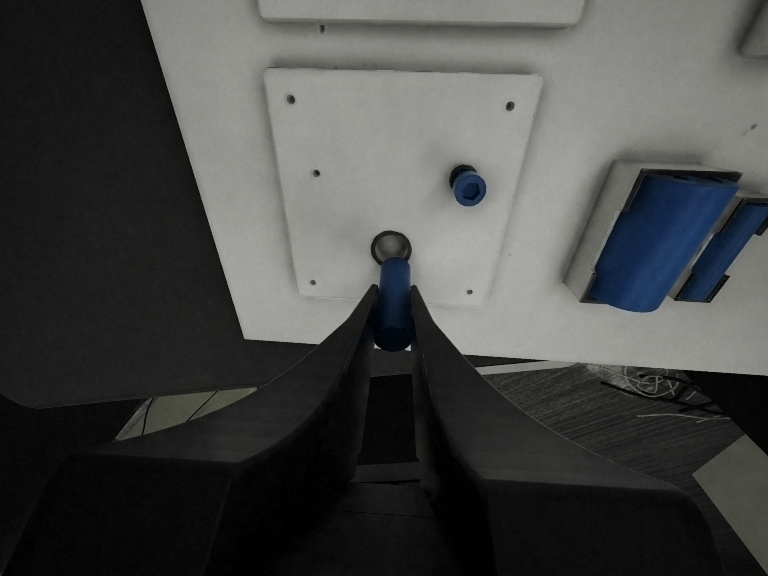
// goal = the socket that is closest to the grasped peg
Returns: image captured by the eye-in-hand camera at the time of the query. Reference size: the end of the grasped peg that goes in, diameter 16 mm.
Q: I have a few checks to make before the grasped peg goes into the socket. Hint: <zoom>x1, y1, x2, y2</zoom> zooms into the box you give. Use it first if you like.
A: <zoom>330, 190, 480, 340</zoom>
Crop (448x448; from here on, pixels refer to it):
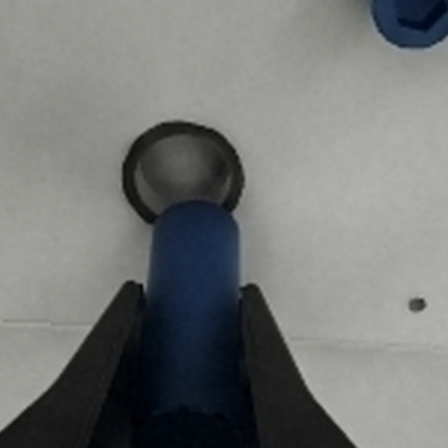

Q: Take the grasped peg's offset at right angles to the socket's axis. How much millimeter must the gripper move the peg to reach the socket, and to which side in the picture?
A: 3 mm to the left

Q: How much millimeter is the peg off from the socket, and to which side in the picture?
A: 3 mm to the right

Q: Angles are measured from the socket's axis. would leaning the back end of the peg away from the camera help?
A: no

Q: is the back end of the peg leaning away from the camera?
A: yes

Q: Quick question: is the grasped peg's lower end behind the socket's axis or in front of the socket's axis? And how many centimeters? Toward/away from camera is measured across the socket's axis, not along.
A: behind, 0.9 cm

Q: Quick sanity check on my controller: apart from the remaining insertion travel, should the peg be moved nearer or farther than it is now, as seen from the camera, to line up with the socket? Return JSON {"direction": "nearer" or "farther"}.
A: {"direction": "nearer"}
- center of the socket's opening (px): [182, 180]
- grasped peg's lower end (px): [196, 235]
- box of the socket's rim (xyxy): [135, 135, 231, 222]
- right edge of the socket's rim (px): [230, 184]
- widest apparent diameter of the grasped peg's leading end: 88 px
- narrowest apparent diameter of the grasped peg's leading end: 72 px
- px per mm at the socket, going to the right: 5.6
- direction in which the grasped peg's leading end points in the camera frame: [0.07, -0.63, 0.77]
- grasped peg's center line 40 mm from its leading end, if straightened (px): [185, 371]
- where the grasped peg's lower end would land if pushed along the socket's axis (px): [196, 225]
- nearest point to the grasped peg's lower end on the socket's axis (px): [181, 189]
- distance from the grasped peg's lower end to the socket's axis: 1.0 cm
